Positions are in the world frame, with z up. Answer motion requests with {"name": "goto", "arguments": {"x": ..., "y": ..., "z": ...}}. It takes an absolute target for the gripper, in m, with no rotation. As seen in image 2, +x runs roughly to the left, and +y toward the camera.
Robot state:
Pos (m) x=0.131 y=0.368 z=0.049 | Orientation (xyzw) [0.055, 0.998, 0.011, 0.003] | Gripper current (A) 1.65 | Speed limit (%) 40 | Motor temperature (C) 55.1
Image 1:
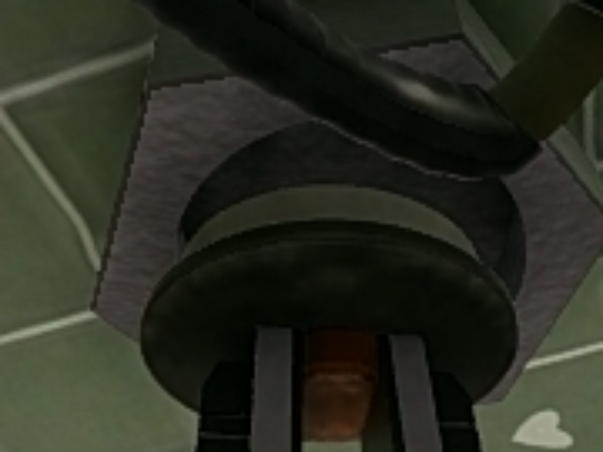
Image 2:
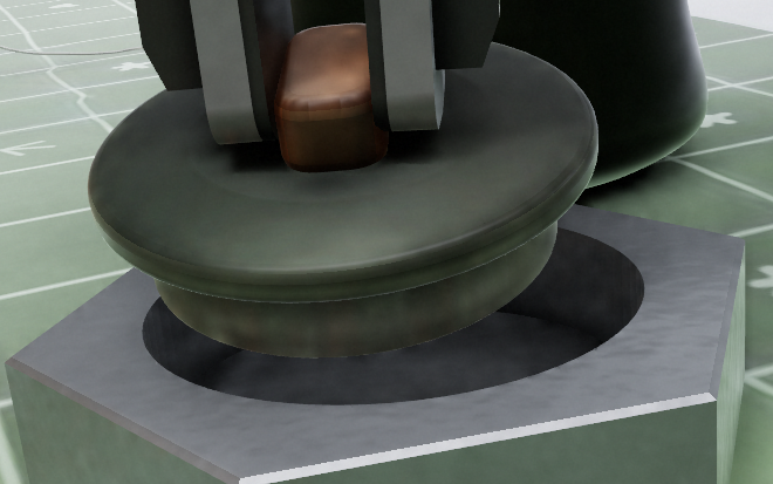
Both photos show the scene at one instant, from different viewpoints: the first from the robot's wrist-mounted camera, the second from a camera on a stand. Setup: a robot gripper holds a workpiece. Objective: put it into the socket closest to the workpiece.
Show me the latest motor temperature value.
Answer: 55.1 C
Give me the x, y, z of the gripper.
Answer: x=0.131 y=0.368 z=0.049
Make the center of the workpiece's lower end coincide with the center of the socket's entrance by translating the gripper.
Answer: {"name": "goto", "arguments": {"x": 0.127, "y": 0.371, "z": 0.042}}
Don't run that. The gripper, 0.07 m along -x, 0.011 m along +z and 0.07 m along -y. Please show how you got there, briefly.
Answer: Now at x=0.131 y=0.368 z=0.049
Move by x=-0.070 y=-0.070 z=0.011
x: 0.131 - 0.070 = 0.061
y: 0.368 - 0.070 = 0.298
z: 0.049 + 0.011 = 0.060
Answer: {"name": "goto", "arguments": {"x": 0.061, "y": 0.298, "z": 0.060}}
